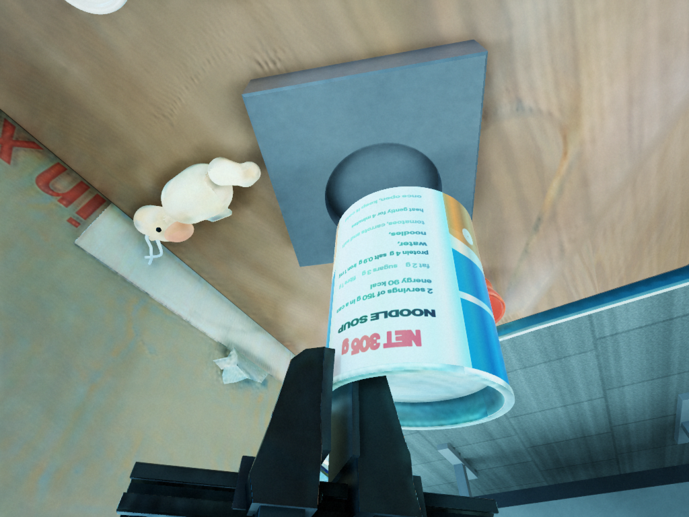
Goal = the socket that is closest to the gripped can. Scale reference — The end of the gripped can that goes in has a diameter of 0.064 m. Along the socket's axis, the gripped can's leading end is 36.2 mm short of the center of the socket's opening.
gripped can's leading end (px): (402, 237)
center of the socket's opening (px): (383, 198)
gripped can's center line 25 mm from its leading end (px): (405, 280)
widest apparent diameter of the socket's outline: 118 px
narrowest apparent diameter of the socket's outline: 99 px
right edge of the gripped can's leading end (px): (472, 230)
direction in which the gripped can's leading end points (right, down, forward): [0.05, -0.78, 0.62]
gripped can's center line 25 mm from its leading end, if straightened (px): (409, 274)
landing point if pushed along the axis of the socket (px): (394, 196)

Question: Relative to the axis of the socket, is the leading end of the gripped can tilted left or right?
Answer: right

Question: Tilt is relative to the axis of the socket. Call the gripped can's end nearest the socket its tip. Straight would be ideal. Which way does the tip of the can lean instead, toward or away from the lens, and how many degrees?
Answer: Toward the lens, 8.5°

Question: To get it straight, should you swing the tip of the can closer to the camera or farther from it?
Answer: farther

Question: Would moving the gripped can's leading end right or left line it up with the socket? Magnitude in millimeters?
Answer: left, 6.5 mm

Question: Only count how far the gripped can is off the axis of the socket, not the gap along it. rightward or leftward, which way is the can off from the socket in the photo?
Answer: rightward
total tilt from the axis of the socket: 10.0°
